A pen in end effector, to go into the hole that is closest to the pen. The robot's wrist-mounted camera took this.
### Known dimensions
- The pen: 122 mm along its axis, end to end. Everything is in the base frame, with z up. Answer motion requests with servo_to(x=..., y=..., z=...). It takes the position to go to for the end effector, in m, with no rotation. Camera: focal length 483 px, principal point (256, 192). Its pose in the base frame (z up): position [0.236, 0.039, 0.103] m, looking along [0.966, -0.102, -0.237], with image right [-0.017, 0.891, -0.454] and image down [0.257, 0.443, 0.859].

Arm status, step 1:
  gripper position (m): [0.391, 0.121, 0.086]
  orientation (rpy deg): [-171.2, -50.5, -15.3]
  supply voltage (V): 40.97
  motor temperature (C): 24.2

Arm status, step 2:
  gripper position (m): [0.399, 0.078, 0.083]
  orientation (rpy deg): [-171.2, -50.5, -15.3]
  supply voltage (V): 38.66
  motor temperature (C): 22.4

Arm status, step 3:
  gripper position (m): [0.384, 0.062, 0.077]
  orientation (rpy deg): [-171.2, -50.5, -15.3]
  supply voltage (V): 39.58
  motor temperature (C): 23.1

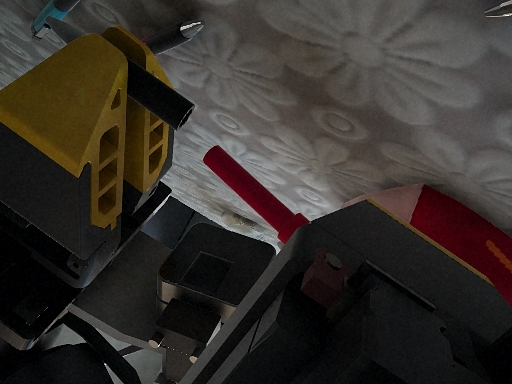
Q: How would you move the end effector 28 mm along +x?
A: servo_to(x=0.412, y=0.062, z=0.077)
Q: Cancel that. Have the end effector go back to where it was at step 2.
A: servo_to(x=0.399, y=0.078, z=0.083)
